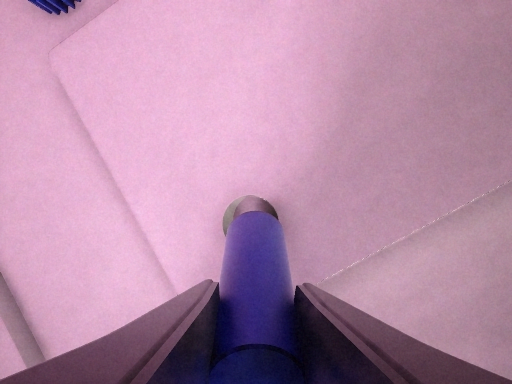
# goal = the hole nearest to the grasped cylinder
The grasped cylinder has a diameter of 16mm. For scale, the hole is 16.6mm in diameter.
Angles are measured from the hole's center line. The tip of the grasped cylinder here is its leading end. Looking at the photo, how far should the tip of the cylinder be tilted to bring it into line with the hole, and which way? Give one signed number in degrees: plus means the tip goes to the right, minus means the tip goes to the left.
10°
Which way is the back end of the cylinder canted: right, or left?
It's canted right.
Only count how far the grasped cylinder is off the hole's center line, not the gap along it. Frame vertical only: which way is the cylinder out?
Toward the bottom
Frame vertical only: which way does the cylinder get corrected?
Toward the top
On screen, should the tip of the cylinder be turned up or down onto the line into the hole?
down
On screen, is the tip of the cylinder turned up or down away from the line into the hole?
up
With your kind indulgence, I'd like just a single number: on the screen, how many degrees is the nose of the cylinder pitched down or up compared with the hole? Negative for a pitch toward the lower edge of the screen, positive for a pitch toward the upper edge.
+20°
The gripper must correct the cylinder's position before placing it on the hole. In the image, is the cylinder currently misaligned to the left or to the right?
To the right
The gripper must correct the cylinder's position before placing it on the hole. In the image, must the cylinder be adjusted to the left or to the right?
To the left
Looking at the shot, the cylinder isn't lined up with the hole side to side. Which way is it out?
Right
